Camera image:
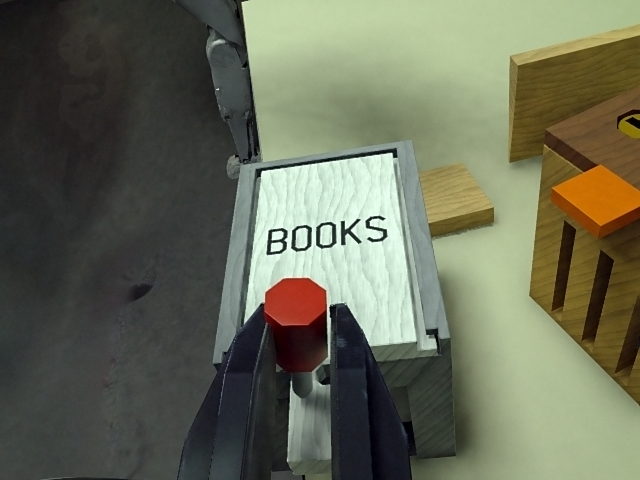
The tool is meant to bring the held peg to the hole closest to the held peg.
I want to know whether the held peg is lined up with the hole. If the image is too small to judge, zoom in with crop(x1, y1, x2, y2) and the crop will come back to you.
crop(240, 310, 370, 440)
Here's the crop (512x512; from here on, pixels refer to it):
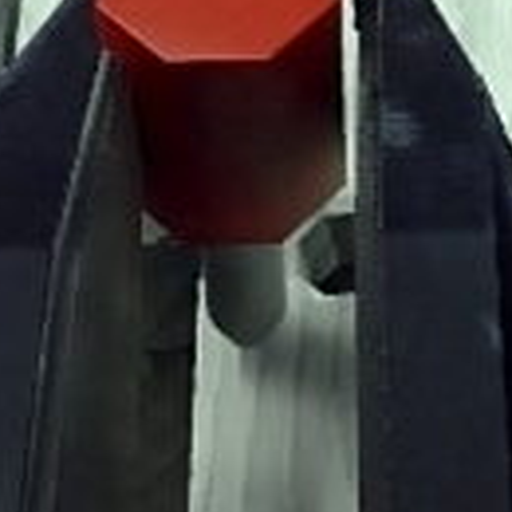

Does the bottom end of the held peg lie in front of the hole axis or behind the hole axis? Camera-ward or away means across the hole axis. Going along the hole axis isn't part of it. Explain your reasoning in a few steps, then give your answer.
Lower end at [248, 332], hole at [341, 246]
Gap along the axis ≈ 1.6 mm
Pushed straight in, it lands at [253, 343]
Its miss has a component of 61.0 px toward the viewer
Scale that way ≈ 11.38 px/mm
Offset = 61.0 / 11.38 = 5.4 mm
Final answer: in front

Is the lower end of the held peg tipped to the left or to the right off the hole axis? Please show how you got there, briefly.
Lower end at [248, 332]
30 mm back along its center line: [229, 89]
If it were straight, that would be at [157, 94]
The difference has a component of 69.6 px to the right
At about 15.43 px/mm, that's 69.6 / 15.43 = 4.5 mm
Its tail end leans asin(4.5 / 30) = 9° that way, so its lower end points to the left
Final answer: left
